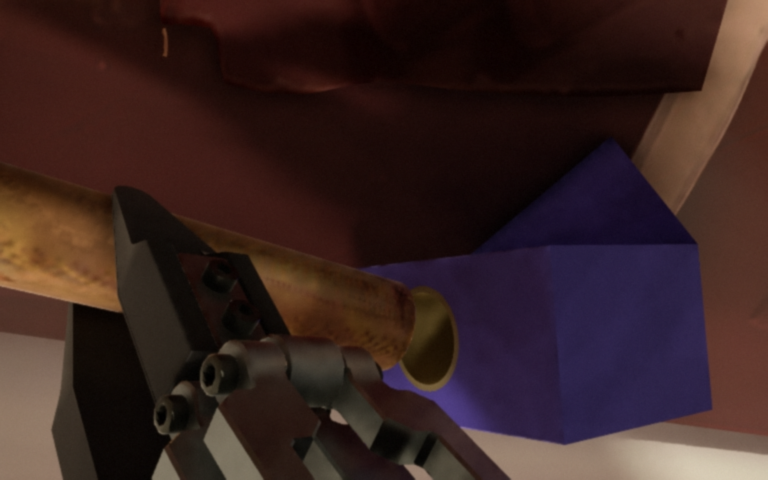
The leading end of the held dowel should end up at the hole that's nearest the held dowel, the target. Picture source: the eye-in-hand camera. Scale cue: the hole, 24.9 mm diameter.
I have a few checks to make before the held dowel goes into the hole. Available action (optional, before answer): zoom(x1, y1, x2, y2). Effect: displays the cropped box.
zoom(170, 140, 510, 480)
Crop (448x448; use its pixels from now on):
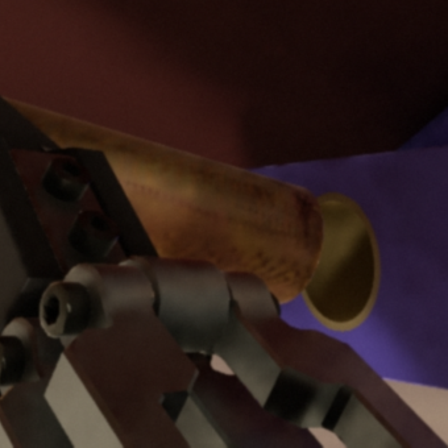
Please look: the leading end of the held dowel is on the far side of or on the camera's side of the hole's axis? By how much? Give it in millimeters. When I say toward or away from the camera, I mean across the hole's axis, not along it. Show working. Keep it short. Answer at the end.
Leading end at (290, 245), hole at (334, 261)
Gap along the axis ≈ 12.7 mm
Pushed straight in, it lands at (341, 241)
Its miss has a component of 8.4 px towards the camera
Scale that way ≈ 3.02 px/mm
Offset = 8.4 / 3.02 = 2.8 mm
=> Camera's side, 2.8 mm
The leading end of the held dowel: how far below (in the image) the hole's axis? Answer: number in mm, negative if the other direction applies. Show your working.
Leading end at (290, 245), hole at (334, 261)
Gap along the axis ≈ 12.7 mm
Pushed straight in, it lands at (341, 241)
Its miss has a component of 19.6 px up in the image
Scale that way ≈ 4.9 px/mm
Offset = 19.6 / 4.9 = 4.0 mm
=> -4.0
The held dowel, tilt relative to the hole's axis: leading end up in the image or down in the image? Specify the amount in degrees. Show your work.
Leading end at (290, 245)
30 mm back along its center line: (157, 210)
If it were straight, that would be at (155, 256)
The difference has a component of 46.4 px up in the image
At about 5.56 px/mm, that's 46.4 / 5.56 = 8.3 mm
Its back end leans asin(8.3 / 30) = 16° that way, so its leading end points down in the image
=> Down, 16°
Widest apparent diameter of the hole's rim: 122 px
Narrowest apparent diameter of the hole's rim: 74 px
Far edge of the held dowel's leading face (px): (258, 249)
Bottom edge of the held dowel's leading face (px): (282, 304)
